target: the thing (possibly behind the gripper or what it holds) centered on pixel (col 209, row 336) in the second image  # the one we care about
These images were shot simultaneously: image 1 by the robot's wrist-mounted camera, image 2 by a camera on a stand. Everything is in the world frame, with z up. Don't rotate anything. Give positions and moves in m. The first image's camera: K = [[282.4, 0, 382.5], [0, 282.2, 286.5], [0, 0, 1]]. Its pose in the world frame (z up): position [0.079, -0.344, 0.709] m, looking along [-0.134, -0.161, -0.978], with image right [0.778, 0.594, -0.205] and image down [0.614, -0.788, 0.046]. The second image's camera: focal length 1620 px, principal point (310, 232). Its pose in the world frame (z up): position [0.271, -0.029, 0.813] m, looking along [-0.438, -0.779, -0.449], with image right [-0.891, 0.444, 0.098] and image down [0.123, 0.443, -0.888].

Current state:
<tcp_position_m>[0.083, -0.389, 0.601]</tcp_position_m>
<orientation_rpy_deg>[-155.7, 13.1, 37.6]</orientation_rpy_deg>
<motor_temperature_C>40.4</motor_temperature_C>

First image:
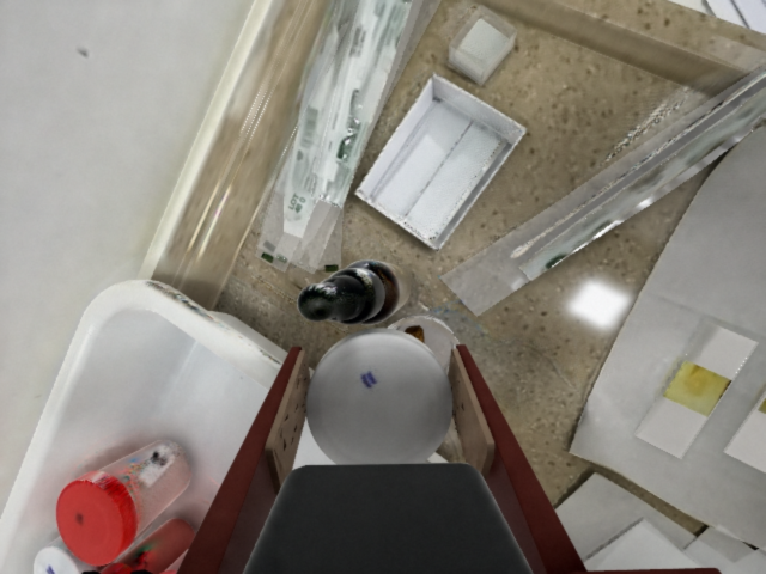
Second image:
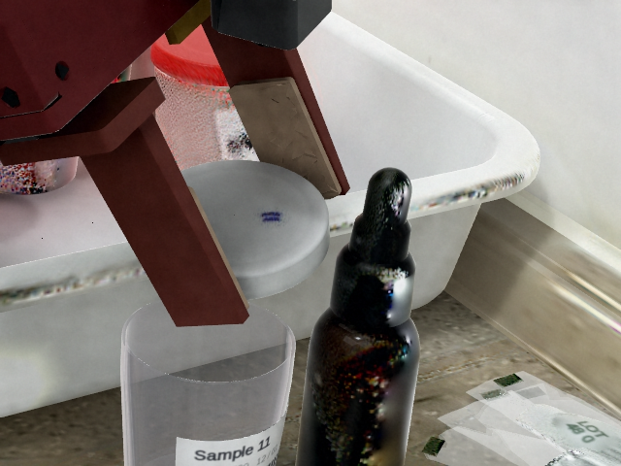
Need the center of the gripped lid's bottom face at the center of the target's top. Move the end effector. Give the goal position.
[0.092, -0.382, 0.574]
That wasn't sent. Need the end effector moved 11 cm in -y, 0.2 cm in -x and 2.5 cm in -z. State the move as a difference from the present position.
[-0.002, -0.110, -0.025]
